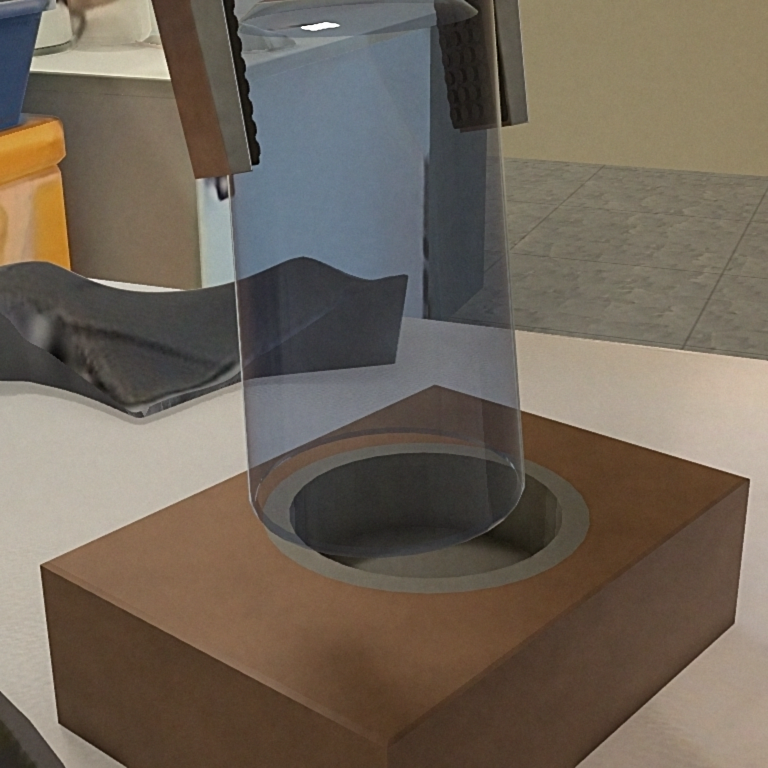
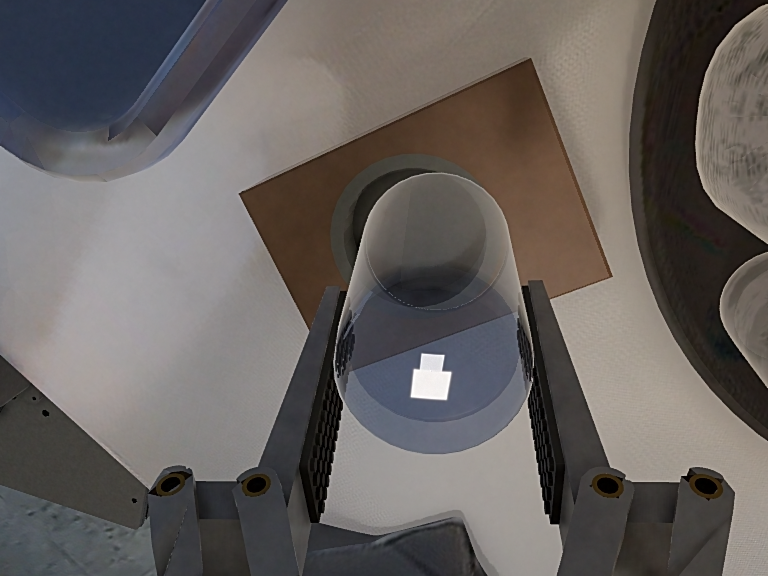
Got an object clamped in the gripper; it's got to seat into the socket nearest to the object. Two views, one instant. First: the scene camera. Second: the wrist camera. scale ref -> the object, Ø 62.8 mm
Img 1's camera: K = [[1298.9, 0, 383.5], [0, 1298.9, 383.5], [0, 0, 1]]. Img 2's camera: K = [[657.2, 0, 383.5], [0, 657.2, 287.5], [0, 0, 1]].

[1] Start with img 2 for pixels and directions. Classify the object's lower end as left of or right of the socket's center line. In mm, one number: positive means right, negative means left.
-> 9.6

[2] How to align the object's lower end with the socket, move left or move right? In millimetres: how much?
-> Left, 9.6 mm

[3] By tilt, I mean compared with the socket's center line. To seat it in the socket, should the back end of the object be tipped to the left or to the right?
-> left

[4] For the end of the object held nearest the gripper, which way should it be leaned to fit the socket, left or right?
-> left

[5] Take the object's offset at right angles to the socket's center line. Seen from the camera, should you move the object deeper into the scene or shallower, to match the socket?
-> Deeper

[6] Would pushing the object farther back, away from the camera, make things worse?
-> No
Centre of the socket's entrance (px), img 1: x=425, y=509
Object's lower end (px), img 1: x=387, y=489
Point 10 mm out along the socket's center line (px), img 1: x=425, y=470
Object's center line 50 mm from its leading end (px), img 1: x=373, y=282
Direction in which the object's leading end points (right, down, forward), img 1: [0.06, 0.92, 0.39]
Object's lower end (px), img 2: x=435, y=244
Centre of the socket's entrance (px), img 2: x=414, y=240
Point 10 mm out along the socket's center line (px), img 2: x=411, y=246
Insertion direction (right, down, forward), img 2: [0.14, -0.33, 0.93]
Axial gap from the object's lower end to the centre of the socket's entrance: 7.5 mm
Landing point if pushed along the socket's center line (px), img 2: x=436, y=239
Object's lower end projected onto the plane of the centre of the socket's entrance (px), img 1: x=387, y=518
